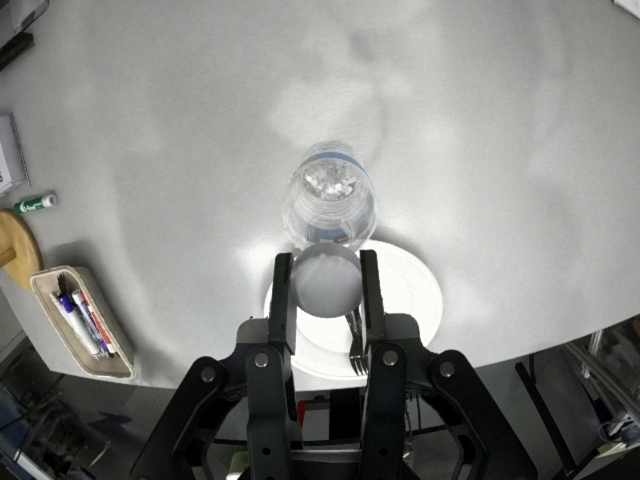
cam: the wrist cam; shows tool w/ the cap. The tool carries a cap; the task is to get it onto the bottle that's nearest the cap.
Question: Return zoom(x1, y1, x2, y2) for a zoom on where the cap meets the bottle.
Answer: zoom(260, 190, 390, 320)
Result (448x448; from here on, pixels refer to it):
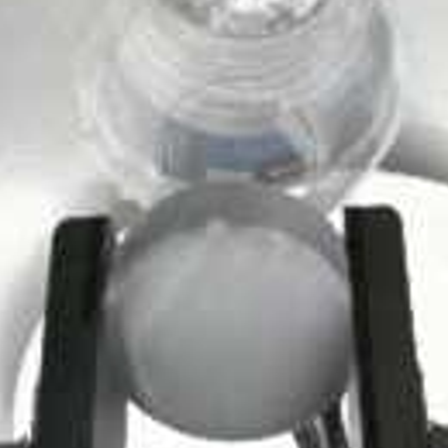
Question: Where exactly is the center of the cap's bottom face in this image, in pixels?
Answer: [233, 288]
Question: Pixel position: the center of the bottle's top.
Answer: [237, 187]
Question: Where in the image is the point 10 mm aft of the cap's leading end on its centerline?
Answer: [230, 333]
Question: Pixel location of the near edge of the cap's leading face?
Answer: [237, 175]
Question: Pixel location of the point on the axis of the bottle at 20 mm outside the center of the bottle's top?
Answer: [234, 254]
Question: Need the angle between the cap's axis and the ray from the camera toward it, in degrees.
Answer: 31 degrees
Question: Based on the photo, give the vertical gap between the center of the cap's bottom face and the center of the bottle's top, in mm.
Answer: 25.5 mm
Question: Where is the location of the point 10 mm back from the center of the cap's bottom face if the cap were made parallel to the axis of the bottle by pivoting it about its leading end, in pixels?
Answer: [231, 332]
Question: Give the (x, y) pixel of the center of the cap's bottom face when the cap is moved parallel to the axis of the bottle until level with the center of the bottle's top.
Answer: [236, 197]
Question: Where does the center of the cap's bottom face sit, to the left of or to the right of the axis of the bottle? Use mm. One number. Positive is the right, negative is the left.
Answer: 0.0
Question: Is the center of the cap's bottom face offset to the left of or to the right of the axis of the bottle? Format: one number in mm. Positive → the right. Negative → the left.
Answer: 0.0
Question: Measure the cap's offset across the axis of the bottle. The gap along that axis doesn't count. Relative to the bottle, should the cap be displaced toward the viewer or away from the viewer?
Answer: Toward the viewer
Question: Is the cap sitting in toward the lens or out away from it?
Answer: out
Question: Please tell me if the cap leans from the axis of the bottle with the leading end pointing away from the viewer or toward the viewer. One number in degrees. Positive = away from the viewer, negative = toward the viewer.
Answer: -1
